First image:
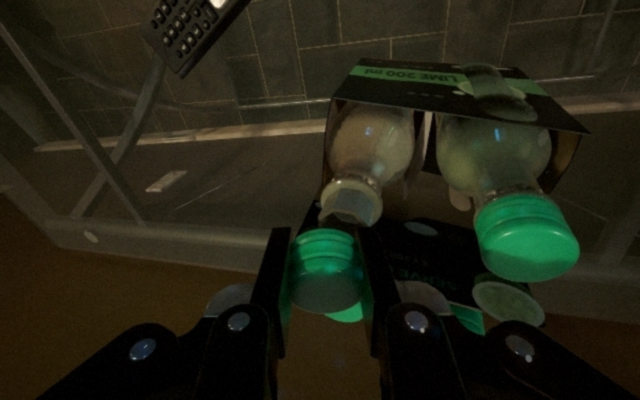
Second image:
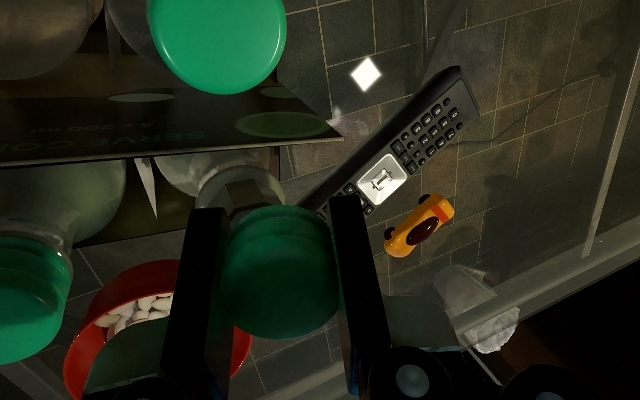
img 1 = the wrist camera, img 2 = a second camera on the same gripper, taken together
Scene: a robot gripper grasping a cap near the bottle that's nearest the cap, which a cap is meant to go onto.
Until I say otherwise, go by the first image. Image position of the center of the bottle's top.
[342, 229]

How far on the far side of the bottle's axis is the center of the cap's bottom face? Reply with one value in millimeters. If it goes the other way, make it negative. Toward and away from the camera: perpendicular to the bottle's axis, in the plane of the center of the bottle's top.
+3.2

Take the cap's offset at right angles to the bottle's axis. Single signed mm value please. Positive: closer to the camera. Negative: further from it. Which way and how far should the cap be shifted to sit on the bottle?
3.2

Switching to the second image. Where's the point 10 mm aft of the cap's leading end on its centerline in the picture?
[282, 277]

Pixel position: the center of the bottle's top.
[255, 236]

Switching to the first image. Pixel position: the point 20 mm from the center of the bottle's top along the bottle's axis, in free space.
[329, 270]

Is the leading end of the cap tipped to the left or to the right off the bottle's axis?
Left

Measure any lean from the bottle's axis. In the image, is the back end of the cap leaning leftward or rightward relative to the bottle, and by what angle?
Rightward, 16°

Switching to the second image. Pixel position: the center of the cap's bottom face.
[281, 249]

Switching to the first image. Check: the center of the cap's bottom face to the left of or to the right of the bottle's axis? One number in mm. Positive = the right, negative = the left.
-3.5

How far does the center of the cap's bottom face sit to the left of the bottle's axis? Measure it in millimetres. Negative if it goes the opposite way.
+3.5

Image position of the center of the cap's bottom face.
[324, 252]

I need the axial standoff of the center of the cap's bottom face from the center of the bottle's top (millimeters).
10.9 mm

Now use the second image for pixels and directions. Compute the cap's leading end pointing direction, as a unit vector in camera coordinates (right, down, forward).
[-0.10, -0.50, 0.86]

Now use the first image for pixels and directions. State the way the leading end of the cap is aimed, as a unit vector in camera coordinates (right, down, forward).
[0.01, -0.64, 0.77]

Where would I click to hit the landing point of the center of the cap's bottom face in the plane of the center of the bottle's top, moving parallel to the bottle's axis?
[332, 232]

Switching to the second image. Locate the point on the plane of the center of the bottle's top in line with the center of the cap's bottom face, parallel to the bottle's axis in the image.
[269, 225]

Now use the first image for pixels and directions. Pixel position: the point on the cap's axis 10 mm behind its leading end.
[324, 276]

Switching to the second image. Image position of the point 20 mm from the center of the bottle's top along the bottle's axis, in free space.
[276, 286]

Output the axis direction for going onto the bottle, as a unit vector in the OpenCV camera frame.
[-0.37, -0.49, 0.79]

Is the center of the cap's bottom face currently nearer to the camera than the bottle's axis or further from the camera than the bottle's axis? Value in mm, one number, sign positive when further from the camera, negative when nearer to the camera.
-1.3

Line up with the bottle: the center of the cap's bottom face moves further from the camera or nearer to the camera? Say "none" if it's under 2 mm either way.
none
